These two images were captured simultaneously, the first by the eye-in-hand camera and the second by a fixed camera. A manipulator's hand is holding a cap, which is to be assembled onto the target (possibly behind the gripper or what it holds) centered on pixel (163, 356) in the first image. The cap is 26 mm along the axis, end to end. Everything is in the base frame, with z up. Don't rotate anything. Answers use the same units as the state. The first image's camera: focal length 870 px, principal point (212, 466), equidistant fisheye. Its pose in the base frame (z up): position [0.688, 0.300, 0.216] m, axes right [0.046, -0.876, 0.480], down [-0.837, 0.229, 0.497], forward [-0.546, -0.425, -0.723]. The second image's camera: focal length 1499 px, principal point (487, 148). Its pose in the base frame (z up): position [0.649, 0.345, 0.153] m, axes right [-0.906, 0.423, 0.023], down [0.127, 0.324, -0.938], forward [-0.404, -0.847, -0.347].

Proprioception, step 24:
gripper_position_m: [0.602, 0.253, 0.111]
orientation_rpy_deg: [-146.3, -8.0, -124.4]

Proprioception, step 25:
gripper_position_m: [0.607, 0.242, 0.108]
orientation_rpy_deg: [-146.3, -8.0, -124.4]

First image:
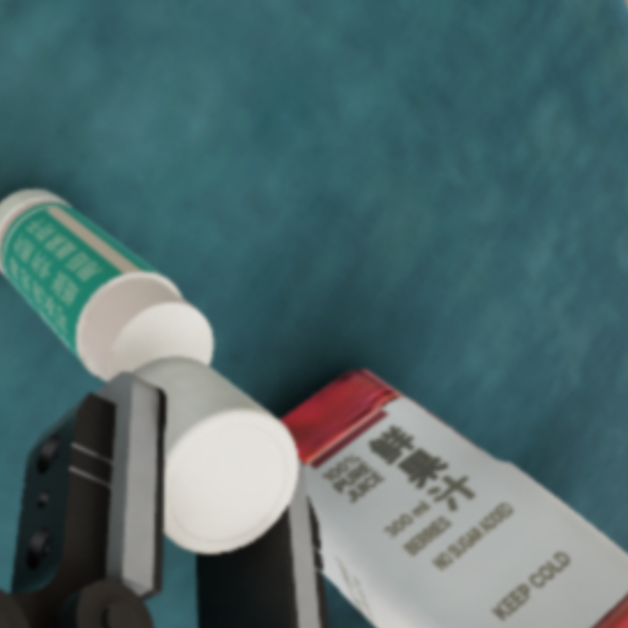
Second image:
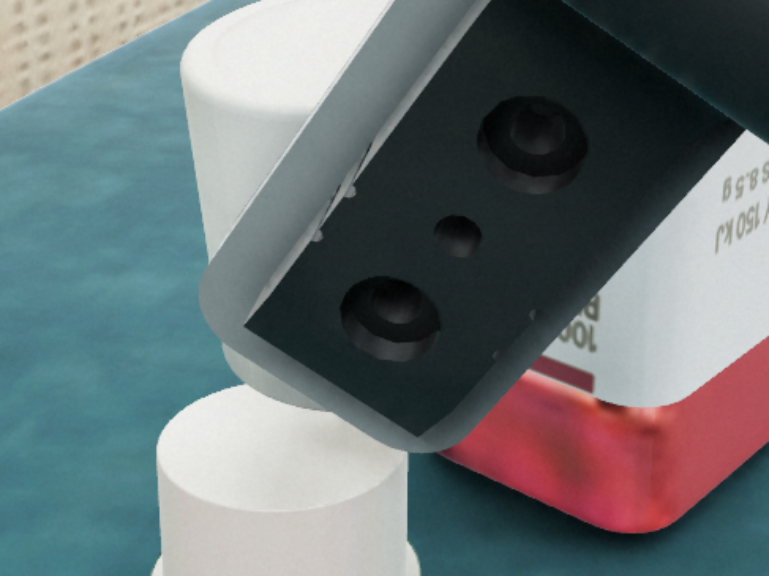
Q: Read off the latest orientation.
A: [-146.3, -8.0, -124.4]
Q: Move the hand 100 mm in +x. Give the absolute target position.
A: [0.707, 0.242, 0.108]
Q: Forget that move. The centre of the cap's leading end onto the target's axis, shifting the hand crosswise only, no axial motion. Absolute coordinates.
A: [0.614, 0.237, 0.108]
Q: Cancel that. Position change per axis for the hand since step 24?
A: [0.005, -0.011, -0.003]
